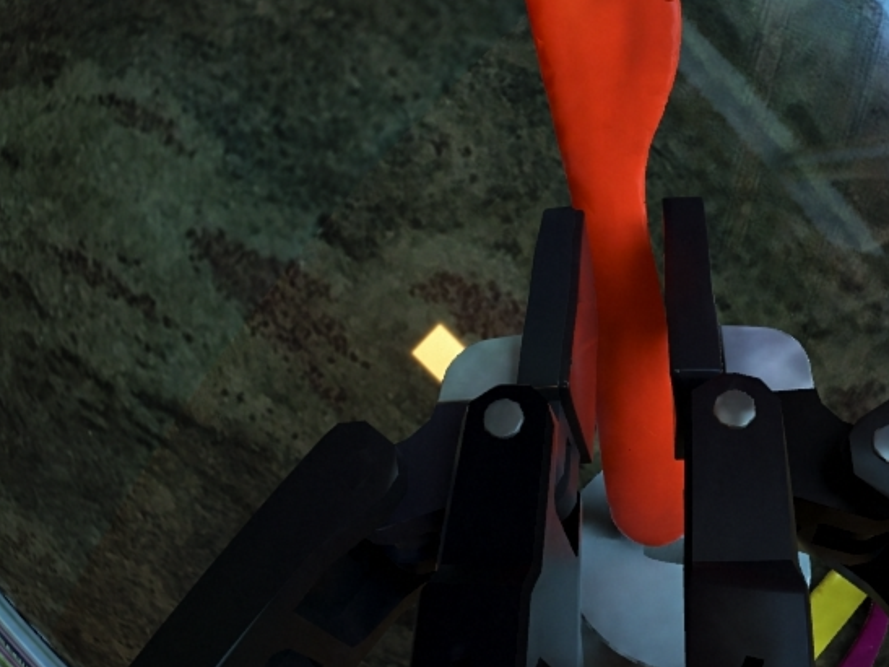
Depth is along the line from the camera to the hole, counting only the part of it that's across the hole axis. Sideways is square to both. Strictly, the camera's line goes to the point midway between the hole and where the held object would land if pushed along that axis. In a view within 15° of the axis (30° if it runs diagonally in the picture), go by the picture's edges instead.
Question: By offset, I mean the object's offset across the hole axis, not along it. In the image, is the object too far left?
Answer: Yes

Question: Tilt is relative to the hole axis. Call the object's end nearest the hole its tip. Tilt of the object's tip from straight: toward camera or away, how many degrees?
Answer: Toward, 5°

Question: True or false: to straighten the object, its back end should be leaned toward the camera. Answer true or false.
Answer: true

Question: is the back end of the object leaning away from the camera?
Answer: yes

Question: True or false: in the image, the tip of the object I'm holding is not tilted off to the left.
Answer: True
